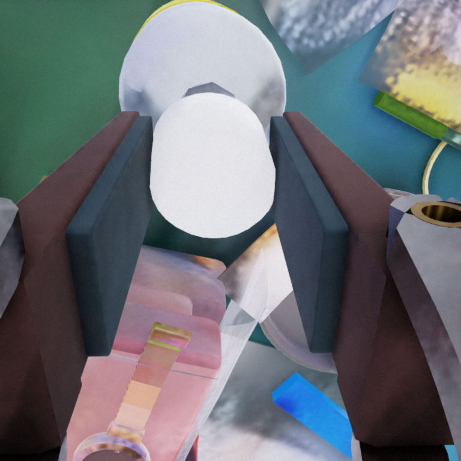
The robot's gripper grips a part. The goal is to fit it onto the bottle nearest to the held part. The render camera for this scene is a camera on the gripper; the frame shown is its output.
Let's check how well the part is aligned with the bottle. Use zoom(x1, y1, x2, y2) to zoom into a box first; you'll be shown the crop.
zoom(120, 10, 370, 260)
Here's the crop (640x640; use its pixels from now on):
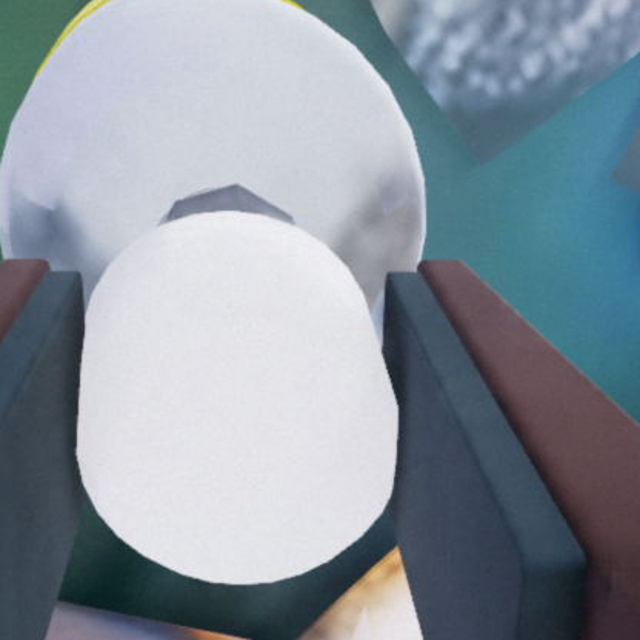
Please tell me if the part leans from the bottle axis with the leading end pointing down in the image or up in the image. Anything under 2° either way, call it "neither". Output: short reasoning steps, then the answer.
Leading end at (229, 352)
10 mm back along its center line: (229, 405)
If it were straight, that would be at (230, 381)
The difference has a component of 24.7 px down in the image
At about 10.87 px/mm, that's 24.7 / 10.87 = 2.3 mm
Its back end leans asin(2.3 / 10) = 13° that way, so its leading end points up in the image
Final answer: up
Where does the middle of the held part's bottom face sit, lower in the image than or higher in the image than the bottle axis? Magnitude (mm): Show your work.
Leading end at (229, 352), bottle at (227, 290)
Gap along the axis ≈ 46.3 mm
Pushed straight on, it lands at (225, 262)
Its miss has a component of 28.1 px up in the image
Scale that way ≈ 7.62 px/mm
Offset = 28.1 / 7.62 = 3.7 mm
Final answer: higher, 3.7 mm
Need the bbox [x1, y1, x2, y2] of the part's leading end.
[83, 211, 374, 473]
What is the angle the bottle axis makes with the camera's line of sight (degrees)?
12°
